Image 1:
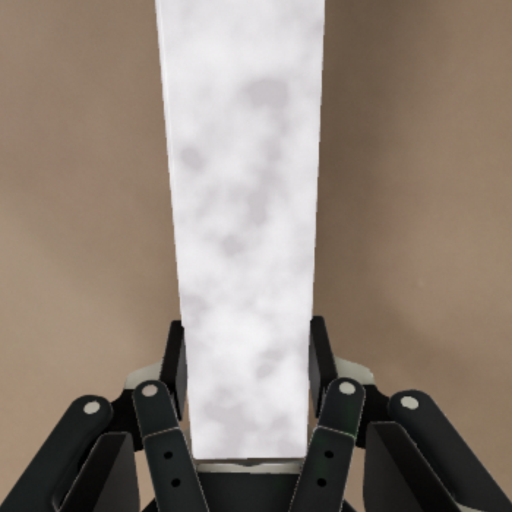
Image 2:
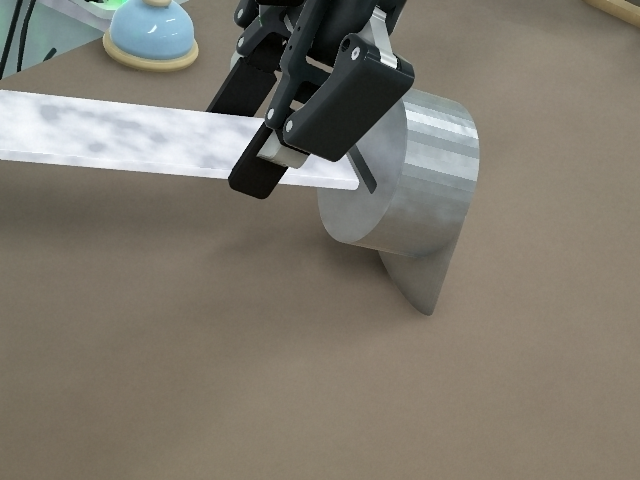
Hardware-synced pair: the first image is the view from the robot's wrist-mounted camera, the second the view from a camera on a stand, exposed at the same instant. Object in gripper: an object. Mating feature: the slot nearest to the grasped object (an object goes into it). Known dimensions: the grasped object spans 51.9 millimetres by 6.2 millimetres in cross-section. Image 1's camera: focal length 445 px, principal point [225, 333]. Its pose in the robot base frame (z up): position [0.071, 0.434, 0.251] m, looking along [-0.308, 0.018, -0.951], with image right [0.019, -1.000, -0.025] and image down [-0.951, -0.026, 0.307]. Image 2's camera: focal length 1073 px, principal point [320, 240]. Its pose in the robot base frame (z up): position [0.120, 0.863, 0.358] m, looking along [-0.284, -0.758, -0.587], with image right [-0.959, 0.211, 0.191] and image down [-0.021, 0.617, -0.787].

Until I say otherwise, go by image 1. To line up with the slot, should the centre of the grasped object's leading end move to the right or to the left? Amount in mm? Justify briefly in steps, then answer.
Leading end at [249, 455], slot at [249, 468]
Gap along the axis ≈ 8.5 mm
Pushed straight in, it lands at [249, 468]
Its miss has a component of 0.3 px to the left
Scale that way ≈ 2.12 px/mm
Offset = 0.3 / 2.12 = 0.1 mm
Answer: 0.1 mm right

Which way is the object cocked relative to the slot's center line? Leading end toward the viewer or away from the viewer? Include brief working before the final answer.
Leading end at [249, 455]
50 mm back along its center line: [247, 358]
If it were straight, that would be at [246, 369]
The difference has a component of 12.0 px away from the viewer
At about 1.46 px/mm, that's 12.0 / 1.46 = 8.2 mm
Its rear end leans asin(8.2 / 50) = 9° that way, so its leading end points toward the viewer
Answer: Toward

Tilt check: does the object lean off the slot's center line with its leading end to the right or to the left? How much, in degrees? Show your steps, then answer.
Leading end at [249, 455]
50 mm back along its center line: [247, 358]
If it were straight, that would be at [246, 369]
The difference has a component of 1.5 px to the right
At about 2.45 px/mm, that's 1.5 / 2.45 = 0.6 mm
Its rear end leans asin(0.6 / 50) = 1° that way, so its leading end points to the left
Answer: 1 degree left
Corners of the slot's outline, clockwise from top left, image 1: [194, 464], [304, 460], [306, 472], [193, 475]
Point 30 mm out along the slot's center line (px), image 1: [248, 421]
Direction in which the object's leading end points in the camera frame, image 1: [0.04, 0.92, 0.39]
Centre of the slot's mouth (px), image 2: [358, 160]
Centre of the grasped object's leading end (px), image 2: [344, 157]
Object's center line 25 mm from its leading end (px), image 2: [298, 152]
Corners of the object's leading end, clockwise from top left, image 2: [332, 124], [361, 181], [357, 191], [329, 134]
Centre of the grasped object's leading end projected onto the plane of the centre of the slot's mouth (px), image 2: [358, 160]

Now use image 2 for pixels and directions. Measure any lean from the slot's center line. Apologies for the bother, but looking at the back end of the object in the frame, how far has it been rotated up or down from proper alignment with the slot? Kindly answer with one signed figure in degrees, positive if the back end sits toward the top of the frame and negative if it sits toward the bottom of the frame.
-8°

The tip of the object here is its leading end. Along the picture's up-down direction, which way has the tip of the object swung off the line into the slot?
Upward
